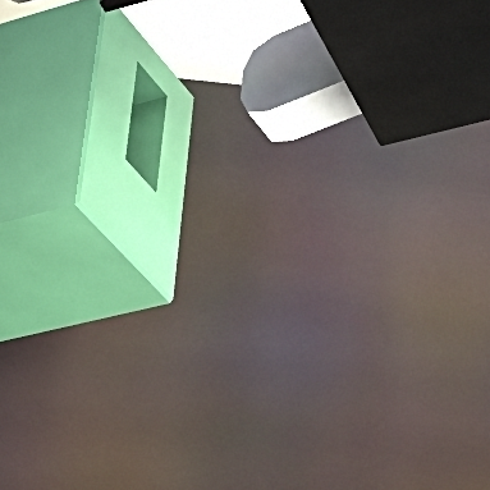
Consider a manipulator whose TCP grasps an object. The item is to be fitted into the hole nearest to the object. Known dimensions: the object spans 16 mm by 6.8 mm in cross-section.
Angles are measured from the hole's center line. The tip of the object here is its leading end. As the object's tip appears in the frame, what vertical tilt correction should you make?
Tip tilted up

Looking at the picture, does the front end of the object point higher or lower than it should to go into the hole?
lower

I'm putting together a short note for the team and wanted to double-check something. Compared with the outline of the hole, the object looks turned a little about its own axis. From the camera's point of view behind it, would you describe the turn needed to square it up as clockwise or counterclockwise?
Counterclockwise

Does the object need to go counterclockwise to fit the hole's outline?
Yes

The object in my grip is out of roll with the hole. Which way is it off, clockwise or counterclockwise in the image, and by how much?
Clockwise, by 7°.
